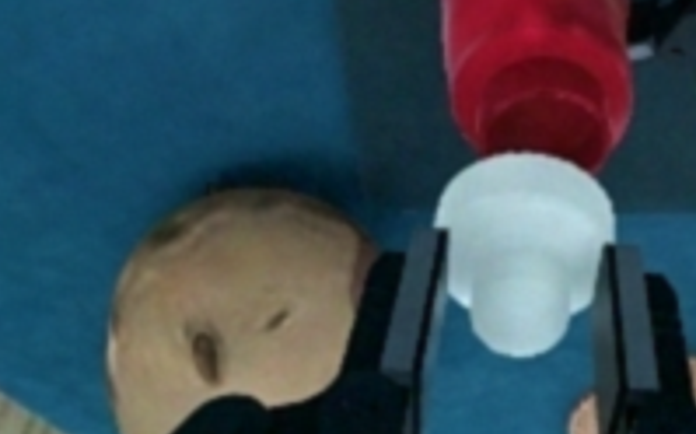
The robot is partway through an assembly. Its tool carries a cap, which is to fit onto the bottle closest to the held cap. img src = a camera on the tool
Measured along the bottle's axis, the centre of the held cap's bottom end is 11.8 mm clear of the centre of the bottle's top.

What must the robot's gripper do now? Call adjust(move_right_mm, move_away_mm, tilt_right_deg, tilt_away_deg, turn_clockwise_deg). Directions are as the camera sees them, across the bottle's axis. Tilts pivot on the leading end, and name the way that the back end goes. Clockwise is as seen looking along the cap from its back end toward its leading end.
adjust(5.0, -12.2, 3, 4, 0)
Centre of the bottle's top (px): (544, 144)
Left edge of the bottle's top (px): (475, 147)
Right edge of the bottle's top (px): (613, 141)
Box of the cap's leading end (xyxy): [437, 152, 613, 283]
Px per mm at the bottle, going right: 4.5
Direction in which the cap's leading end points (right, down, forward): [0.02, -0.63, 0.78]
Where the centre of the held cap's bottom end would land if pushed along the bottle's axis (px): (524, 185)
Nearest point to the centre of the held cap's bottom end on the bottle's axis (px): (546, 180)
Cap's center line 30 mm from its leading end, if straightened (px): (529, 335)
